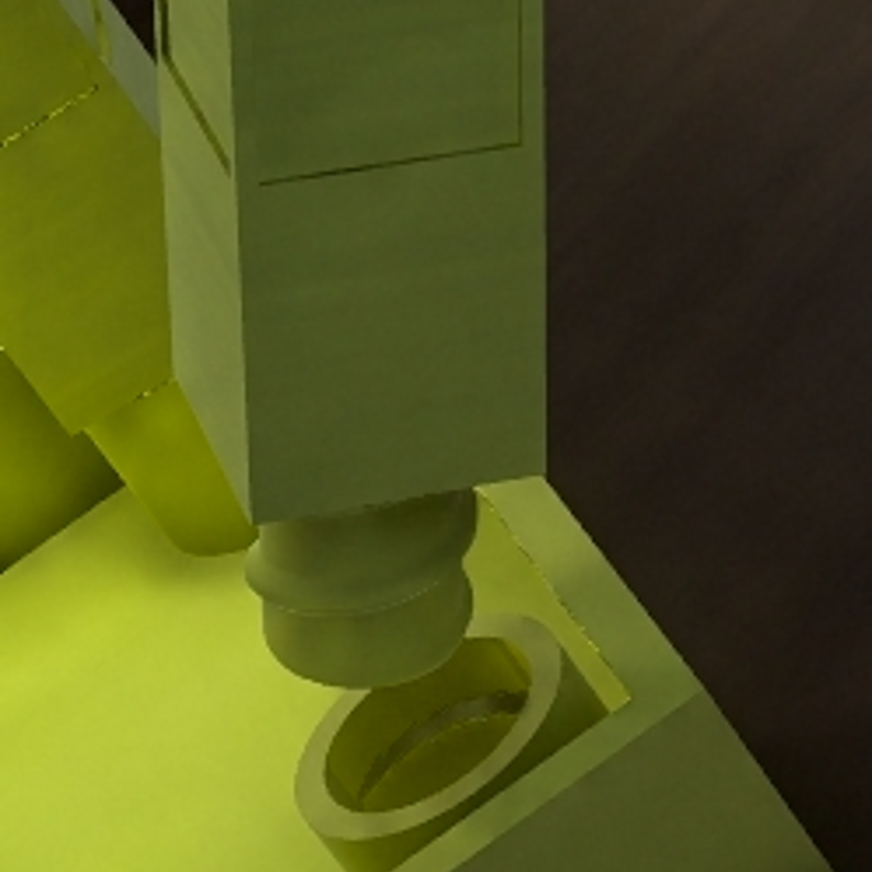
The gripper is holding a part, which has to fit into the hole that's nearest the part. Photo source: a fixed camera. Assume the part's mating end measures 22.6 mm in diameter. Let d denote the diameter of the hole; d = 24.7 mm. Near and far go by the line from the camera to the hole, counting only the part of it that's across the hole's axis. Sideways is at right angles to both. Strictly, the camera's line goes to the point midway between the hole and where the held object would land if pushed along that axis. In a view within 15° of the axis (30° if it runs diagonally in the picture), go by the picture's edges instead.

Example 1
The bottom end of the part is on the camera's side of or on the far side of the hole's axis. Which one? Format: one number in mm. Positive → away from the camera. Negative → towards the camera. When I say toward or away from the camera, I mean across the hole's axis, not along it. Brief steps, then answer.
Leading end at (365, 635), hole at (427, 724)
Gap along the axis ≈ 12.5 mm
Pushed straight in, it lands at (428, 718)
Its miss has a component of 3.5 px away from the camera
Scale that way ≈ 5.08 px/mm
Offset = 3.5 / 5.08 = 0.7 mm
Answer: +0.7
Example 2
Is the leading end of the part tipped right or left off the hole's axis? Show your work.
Leading end at (365, 635)
50 mm back along its center line: (352, 206)
If it were straight, that would be at (96, 277)
The difference has a component of 246.8 px right
At about 10.39 px/mm, that's 246.8 / 10.39 = 23.8 mm
Its tail end leans asin(23.8 / 50) = 28° that way, so its leading end points left
Answer: left
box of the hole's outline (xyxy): [324, 636, 530, 813]
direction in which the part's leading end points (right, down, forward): [-0.03, 0.84, 0.54]
